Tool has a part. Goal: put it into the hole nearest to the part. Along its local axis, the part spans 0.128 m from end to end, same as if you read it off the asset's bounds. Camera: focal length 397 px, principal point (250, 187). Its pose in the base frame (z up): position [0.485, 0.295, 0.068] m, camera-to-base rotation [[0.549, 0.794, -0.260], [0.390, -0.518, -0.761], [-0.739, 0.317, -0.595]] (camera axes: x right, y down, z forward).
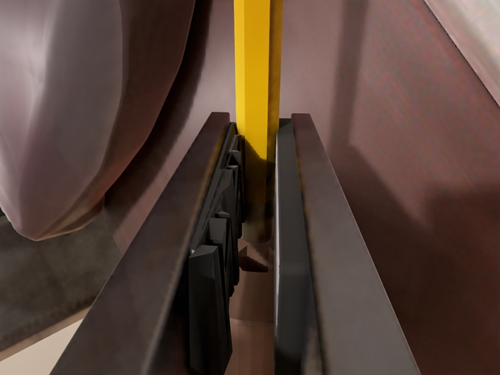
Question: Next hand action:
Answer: It's lined up and straight, so slide it straight in.
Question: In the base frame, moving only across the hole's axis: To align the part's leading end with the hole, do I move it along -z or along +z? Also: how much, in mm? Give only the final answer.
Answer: -z, 0.1 mm
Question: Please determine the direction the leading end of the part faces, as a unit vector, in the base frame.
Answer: [0.57, -0.82, -0.01]
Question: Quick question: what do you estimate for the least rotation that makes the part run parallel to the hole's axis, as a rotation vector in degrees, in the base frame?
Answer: [-1, 0, 0]
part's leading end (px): (256, 233)
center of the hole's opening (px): (256, 258)
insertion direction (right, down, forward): [-0.01, 0.88, 0.48]
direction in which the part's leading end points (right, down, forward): [0.00, 0.87, 0.49]
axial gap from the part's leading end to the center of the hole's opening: 6.8 mm
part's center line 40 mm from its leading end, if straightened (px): (261, 40)
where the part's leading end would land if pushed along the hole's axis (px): (255, 258)
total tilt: 1 degree
